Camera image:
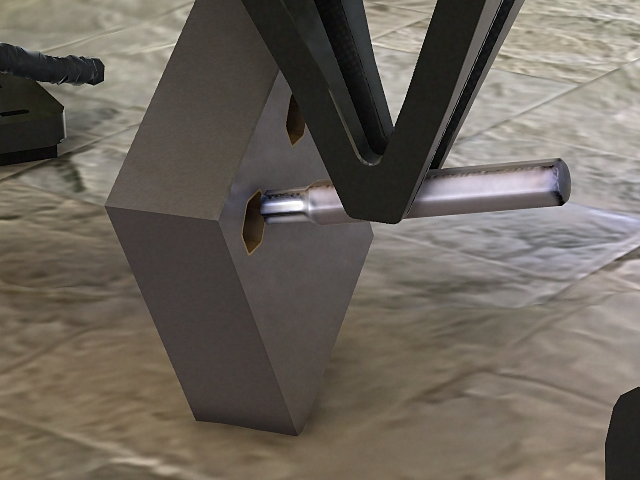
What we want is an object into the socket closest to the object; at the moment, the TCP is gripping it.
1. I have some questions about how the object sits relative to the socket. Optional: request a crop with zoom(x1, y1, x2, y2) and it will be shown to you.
zoom(220, 130, 370, 280)
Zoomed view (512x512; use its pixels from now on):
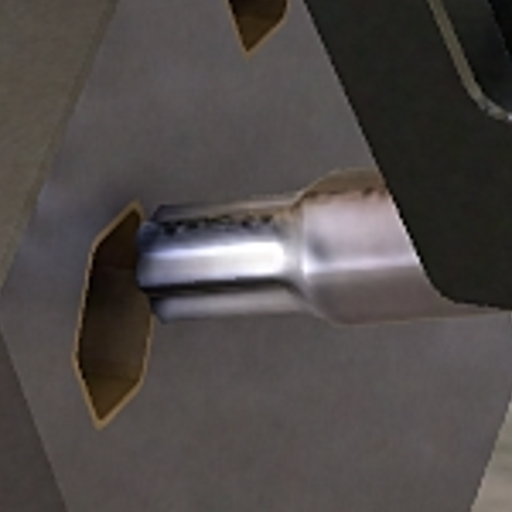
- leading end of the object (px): (154, 264)
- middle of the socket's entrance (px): (117, 314)
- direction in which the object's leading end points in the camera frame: [-0.91, 0.07, 0.41]
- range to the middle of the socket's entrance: 58.1 cm
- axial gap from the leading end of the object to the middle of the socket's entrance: 1 mm
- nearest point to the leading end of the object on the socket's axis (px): (131, 316)
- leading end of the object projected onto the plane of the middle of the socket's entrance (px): (140, 263)
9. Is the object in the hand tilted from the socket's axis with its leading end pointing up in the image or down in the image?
down
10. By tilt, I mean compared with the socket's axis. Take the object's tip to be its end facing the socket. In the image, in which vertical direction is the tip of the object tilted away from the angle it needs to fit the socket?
Down
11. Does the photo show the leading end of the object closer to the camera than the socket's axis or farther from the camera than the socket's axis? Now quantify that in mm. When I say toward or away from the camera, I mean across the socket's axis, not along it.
3 mm farther
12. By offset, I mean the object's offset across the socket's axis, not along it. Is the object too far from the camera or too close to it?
Too far from the camera, by 3 mm.
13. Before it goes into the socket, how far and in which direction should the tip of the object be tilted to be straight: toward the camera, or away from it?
5° toward the camera
